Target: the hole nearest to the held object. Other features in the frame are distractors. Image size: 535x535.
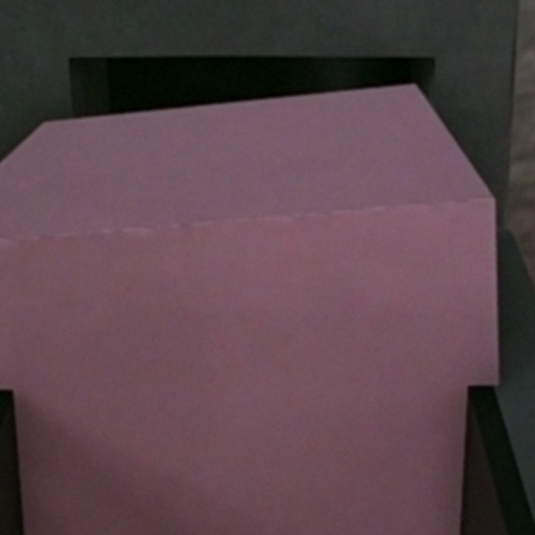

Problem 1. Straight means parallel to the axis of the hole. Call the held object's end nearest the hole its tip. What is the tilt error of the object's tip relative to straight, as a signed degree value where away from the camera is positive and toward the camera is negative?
+2°
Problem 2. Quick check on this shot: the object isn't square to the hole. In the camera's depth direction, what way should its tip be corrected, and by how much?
Toward the camera, 2°
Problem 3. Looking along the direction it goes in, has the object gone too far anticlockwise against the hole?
Yes
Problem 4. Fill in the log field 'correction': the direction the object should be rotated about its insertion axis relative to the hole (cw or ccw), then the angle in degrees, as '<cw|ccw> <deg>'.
cw 5
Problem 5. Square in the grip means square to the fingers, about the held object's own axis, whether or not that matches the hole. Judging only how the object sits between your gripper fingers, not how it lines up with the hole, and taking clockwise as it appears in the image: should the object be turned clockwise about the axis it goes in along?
Yes
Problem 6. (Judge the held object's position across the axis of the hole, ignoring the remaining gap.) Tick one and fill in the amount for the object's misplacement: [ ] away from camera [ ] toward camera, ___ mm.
Away from camera, 1.6 mm
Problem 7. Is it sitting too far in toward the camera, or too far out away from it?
Too far out away from it
